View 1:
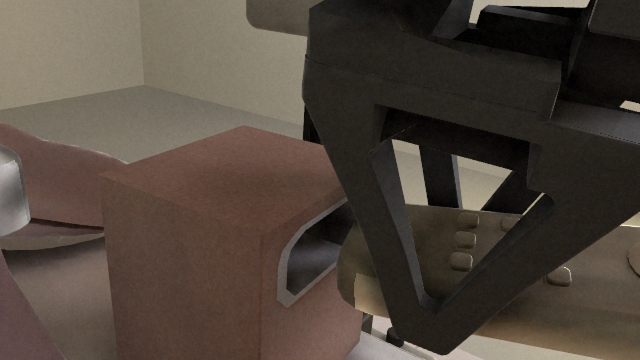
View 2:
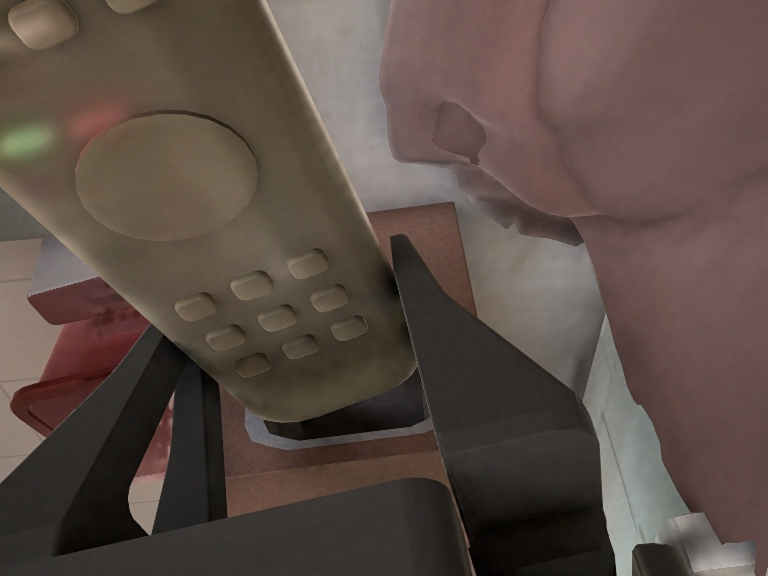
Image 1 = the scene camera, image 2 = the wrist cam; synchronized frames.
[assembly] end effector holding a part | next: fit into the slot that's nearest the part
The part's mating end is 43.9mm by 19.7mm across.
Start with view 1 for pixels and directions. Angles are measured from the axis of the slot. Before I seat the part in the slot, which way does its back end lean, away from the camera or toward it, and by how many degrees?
Away from the camera, by 6 degrees.
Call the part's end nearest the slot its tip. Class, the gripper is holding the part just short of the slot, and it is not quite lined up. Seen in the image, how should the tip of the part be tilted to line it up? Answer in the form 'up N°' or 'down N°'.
up 11°
